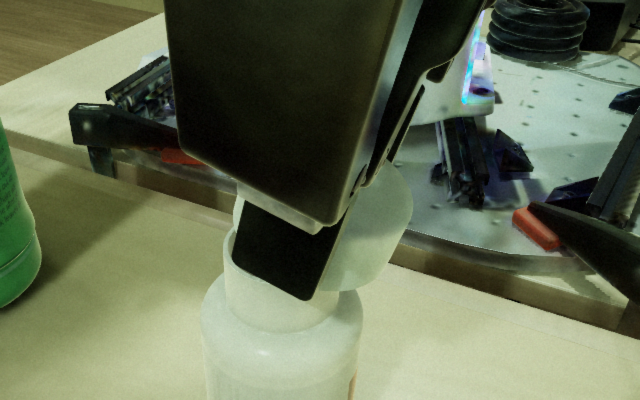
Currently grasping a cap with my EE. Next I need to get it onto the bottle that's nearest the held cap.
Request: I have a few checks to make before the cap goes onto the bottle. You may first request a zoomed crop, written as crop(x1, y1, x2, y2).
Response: crop(160, 70, 490, 400)
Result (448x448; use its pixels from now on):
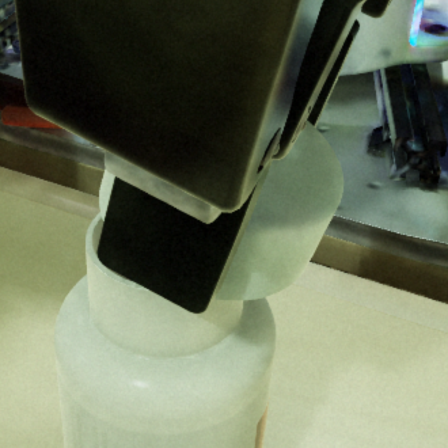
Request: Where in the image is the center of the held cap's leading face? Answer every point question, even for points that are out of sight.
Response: (207, 215)
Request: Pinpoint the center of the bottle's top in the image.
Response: (167, 235)
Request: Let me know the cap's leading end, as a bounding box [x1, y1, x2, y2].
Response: [99, 144, 311, 302]
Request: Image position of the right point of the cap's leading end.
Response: (310, 237)
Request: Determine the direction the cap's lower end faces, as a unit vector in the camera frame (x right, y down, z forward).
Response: [-0.29, 0.74, 0.61]
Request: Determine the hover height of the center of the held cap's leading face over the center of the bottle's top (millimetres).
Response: 8.1
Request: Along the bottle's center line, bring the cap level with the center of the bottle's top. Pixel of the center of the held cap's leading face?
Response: (206, 246)
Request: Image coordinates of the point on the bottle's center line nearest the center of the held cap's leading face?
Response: (167, 205)
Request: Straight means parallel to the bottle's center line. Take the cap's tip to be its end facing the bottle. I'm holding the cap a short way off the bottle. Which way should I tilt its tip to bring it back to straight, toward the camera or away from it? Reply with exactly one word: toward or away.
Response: toward
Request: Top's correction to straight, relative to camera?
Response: 6° away from the camera.
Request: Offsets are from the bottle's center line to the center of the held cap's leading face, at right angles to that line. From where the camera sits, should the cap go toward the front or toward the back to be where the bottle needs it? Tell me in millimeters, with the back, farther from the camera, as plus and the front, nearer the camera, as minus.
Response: +3.1 mm
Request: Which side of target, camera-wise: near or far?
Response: Near.
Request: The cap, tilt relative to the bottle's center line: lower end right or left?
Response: left
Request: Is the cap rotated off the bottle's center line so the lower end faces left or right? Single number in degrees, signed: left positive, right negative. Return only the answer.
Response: +14
